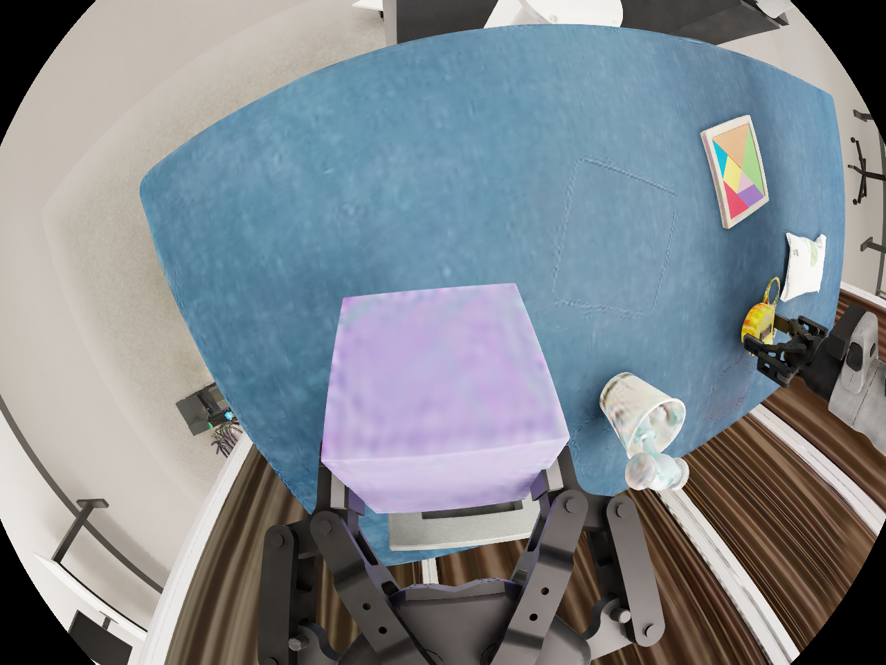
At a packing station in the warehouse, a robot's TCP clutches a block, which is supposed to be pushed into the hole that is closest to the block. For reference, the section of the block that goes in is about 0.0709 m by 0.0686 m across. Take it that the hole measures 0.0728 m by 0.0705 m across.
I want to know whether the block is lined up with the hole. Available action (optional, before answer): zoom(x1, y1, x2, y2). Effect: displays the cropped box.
zoom(270, 270, 630, 630)
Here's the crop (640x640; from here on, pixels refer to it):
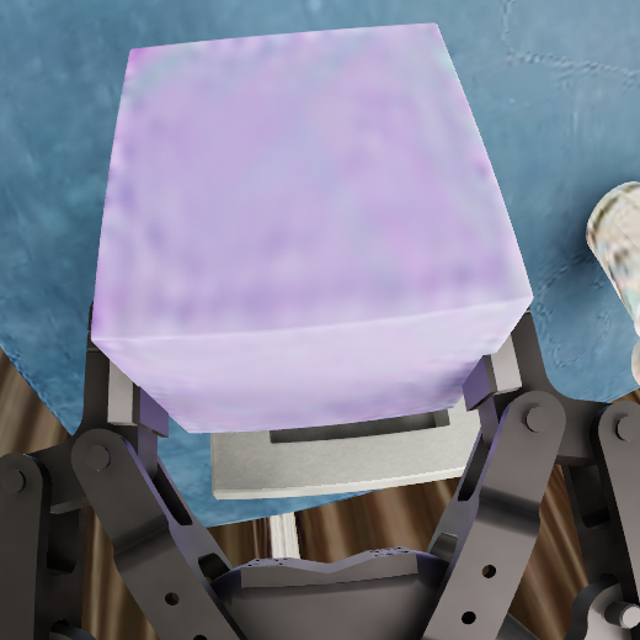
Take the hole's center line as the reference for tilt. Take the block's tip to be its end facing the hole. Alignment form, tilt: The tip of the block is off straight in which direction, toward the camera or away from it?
The tip is off straight by 3° away from the camera.
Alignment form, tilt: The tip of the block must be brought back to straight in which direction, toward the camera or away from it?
The tip must be brought back 3° toward the camera.
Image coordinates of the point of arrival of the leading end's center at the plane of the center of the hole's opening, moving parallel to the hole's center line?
[293, 385]
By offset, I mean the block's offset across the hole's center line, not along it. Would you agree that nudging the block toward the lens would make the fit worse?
Yes
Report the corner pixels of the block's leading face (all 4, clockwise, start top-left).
[191, 219], [411, 199], [454, 408], [188, 433]
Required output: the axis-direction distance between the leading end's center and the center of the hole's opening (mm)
79.2 mm
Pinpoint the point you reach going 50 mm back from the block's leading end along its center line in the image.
[301, 219]
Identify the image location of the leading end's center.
[310, 310]
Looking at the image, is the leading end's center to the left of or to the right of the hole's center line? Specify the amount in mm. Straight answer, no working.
Left, 18.7 mm
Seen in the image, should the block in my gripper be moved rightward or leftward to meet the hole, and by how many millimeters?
Rightward, 18.7 mm
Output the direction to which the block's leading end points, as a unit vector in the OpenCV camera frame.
[0.05, 0.67, 0.74]
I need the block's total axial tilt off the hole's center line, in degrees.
7 degrees
